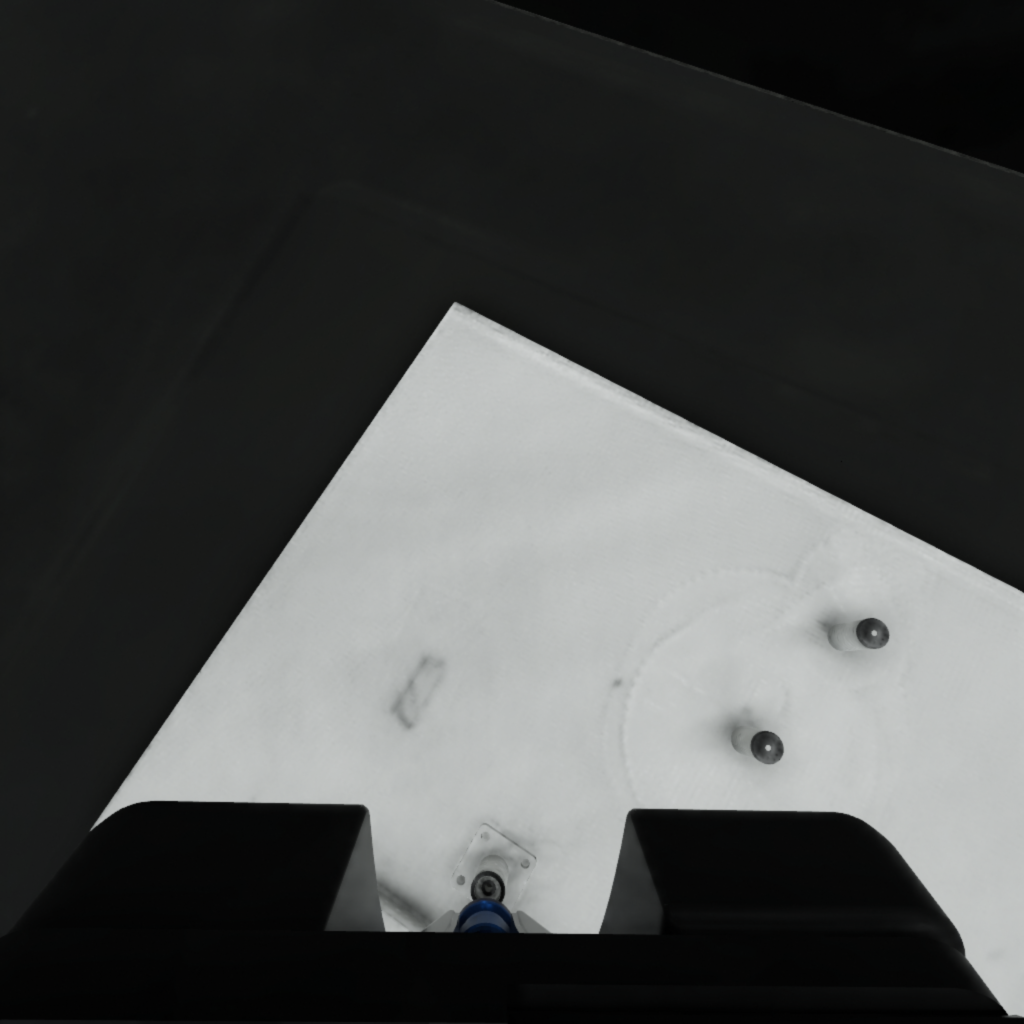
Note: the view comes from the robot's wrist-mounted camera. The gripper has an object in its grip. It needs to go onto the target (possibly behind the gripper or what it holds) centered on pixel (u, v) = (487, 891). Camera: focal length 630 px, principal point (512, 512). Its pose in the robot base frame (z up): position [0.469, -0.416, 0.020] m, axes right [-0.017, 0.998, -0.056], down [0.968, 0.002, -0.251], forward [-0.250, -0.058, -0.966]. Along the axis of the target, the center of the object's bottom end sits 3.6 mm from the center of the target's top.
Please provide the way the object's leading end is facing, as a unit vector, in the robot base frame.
[0.01, -0.09, -1.00]
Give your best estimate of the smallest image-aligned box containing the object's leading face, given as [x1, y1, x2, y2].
[453, 896, 515, 967]
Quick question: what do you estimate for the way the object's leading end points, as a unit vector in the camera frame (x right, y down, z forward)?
[-0.04, 0.26, 0.97]
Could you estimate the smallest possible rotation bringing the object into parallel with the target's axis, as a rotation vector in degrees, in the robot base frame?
[5, 1, 0]
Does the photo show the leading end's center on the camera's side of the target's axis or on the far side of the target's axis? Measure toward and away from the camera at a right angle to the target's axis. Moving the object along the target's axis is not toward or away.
Far side
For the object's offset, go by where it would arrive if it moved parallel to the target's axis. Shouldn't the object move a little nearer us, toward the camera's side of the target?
Yes
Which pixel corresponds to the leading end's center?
(484, 931)
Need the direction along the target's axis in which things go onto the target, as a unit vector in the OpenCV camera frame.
[0.06, 0.25, 0.97]
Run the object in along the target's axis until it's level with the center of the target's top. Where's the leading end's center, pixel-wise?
(486, 925)
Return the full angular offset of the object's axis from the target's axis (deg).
5°
